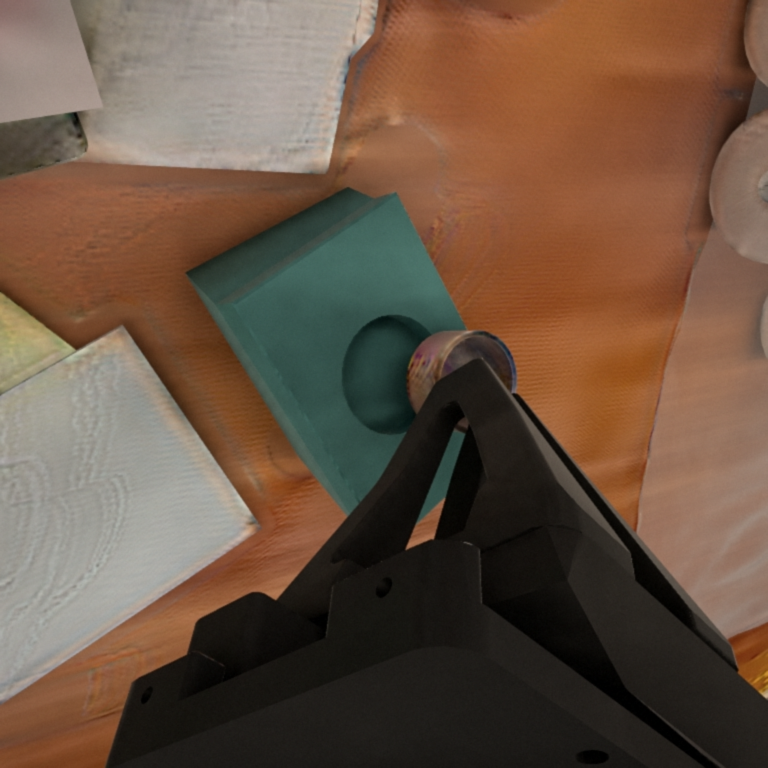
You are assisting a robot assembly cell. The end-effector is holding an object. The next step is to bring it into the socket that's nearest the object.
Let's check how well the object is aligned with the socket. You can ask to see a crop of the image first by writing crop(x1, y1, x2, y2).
crop(290, 170, 620, 500)
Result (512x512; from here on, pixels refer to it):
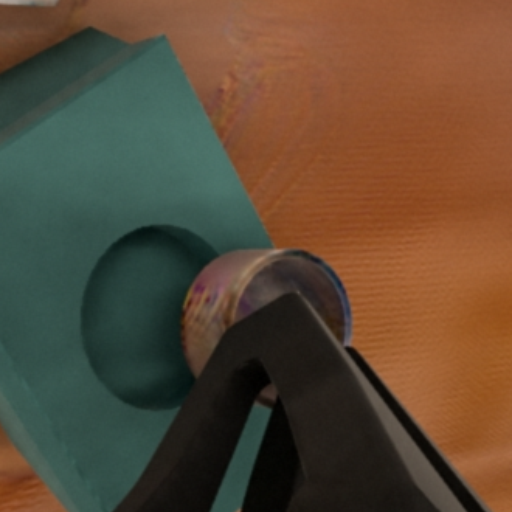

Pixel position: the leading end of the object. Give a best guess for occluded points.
x=245, y=326

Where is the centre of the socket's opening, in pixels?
x=162, y=317

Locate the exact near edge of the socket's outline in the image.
x=80, y=311

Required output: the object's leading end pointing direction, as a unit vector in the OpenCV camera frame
[-0.53, -0.05, 0.85]

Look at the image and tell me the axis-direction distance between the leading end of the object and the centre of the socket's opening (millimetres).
6

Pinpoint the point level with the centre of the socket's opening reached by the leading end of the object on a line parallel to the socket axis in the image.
x=226, y=325

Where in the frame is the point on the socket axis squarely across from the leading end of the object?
x=180, y=319

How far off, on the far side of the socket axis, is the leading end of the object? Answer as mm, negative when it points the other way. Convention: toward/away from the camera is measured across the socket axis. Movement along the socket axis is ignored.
14

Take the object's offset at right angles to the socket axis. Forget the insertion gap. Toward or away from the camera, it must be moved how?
Toward the camera

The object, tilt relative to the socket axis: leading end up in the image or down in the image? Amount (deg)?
0.2° down

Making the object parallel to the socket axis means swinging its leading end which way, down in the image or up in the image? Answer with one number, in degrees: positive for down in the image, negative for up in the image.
-0.2
